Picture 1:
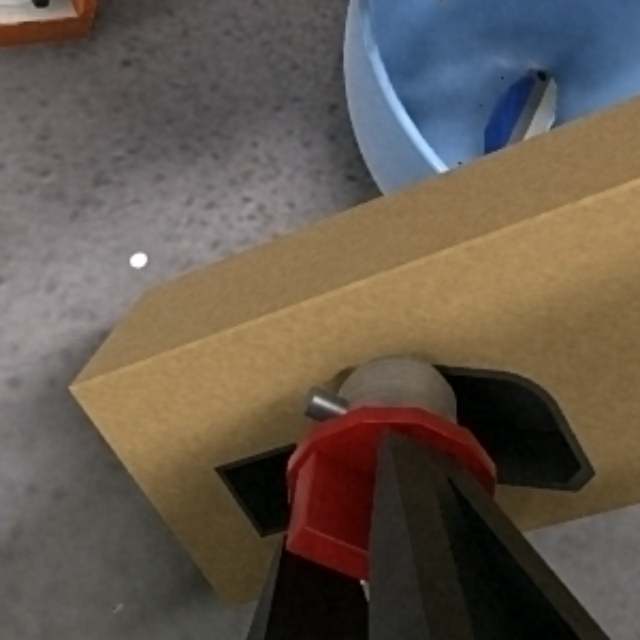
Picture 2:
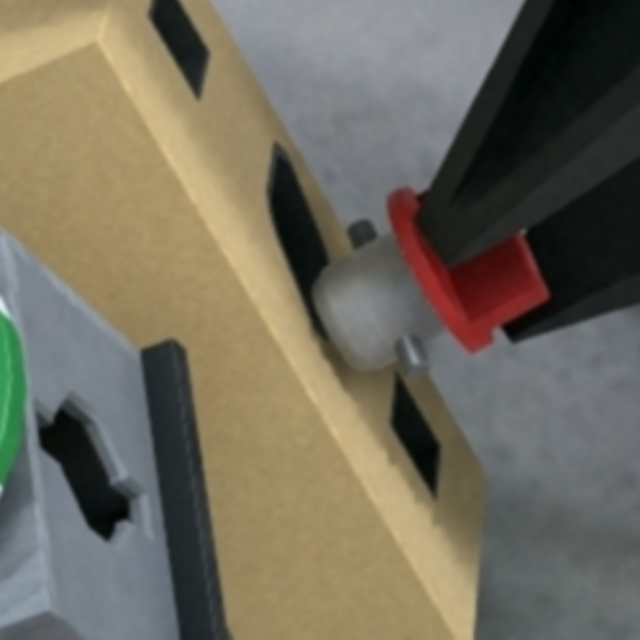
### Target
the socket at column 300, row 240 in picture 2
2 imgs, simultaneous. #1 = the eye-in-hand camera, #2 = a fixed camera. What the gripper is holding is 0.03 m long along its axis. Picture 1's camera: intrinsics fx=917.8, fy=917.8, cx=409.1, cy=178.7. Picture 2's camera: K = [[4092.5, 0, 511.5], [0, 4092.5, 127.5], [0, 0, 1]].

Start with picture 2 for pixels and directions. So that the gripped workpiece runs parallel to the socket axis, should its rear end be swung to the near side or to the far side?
near side
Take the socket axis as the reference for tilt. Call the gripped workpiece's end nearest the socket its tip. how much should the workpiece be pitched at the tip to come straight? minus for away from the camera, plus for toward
-6°
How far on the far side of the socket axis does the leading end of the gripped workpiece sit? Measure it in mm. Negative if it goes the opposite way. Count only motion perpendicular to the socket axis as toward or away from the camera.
-6.6
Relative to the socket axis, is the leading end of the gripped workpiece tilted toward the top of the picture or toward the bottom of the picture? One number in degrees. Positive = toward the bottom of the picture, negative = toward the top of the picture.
7
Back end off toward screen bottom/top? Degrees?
Toward screen top, 7°
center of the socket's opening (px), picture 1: (492,428)
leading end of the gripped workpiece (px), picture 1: (397,391)
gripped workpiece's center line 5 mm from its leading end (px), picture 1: (396,416)
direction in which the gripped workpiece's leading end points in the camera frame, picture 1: [0.03, -0.51, 0.86]
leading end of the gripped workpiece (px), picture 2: (334,327)
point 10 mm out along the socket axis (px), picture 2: (361,215)
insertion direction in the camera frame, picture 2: [-0.90, 0.37, 0.24]
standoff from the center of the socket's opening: 1.9 mm
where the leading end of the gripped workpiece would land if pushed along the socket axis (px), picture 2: (323,332)
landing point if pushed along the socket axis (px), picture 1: (399,383)
